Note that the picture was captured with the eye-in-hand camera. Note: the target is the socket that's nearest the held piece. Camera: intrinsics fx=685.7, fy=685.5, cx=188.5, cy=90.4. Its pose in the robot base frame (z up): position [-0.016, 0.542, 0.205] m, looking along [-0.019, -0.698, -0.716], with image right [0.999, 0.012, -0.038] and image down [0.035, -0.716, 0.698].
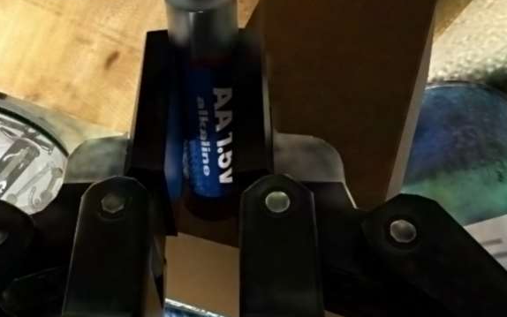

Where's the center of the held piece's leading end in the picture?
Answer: (214, 176)
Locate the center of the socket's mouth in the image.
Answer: (216, 191)
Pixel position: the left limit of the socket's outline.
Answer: (182, 198)
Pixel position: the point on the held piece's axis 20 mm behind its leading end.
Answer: (209, 109)
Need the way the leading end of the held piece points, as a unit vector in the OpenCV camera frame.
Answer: [0.08, 0.80, 0.60]
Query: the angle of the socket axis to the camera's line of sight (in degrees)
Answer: 38
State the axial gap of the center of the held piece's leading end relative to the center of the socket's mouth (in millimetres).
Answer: 3
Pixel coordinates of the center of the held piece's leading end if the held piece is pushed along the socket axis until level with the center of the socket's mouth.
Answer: (216, 185)
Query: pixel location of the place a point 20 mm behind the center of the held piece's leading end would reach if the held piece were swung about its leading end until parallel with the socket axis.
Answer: (202, 118)
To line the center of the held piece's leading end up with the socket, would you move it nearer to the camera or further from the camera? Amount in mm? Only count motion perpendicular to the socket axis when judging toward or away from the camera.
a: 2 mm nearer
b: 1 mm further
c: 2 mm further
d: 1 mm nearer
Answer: a
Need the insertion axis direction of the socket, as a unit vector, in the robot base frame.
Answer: [0.16, -0.99, 0.00]
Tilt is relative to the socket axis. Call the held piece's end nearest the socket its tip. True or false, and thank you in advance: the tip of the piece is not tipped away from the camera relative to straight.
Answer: True
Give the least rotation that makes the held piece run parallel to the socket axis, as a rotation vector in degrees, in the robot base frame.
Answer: [7, 1, 4]
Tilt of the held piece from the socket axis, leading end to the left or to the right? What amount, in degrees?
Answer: 5° left
